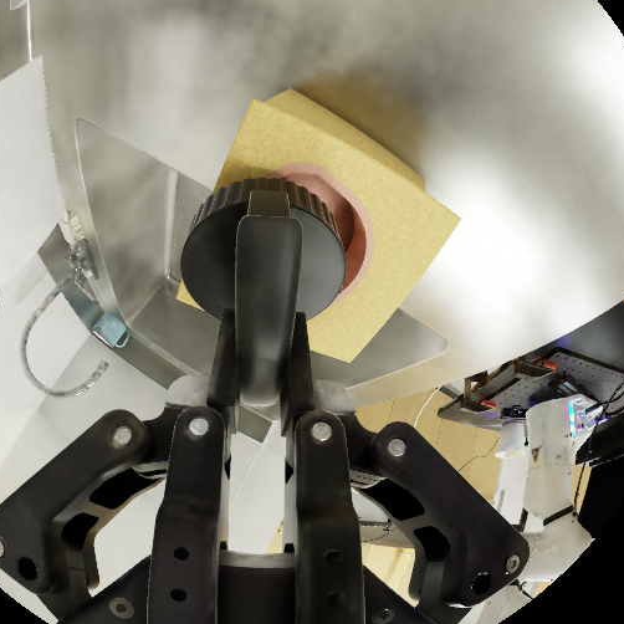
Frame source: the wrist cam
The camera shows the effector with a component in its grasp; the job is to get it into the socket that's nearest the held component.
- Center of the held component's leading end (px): (263, 246)
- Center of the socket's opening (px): (296, 251)
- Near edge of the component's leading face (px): (264, 175)
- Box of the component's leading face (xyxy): [189, 176, 338, 299]
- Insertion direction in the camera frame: [0.04, -0.50, 0.87]
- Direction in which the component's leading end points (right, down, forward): [-0.01, -0.63, 0.77]
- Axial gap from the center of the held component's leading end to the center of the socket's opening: 6.9 mm
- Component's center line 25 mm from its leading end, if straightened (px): (259, 275)
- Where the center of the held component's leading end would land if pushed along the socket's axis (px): (264, 240)
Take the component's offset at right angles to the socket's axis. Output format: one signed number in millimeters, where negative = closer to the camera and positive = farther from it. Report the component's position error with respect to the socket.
-4.9
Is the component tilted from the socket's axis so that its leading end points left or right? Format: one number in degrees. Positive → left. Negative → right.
2.9
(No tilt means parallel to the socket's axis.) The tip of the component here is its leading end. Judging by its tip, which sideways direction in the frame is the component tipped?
Left
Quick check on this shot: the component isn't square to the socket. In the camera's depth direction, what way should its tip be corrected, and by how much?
Away from the camera, 9.4°
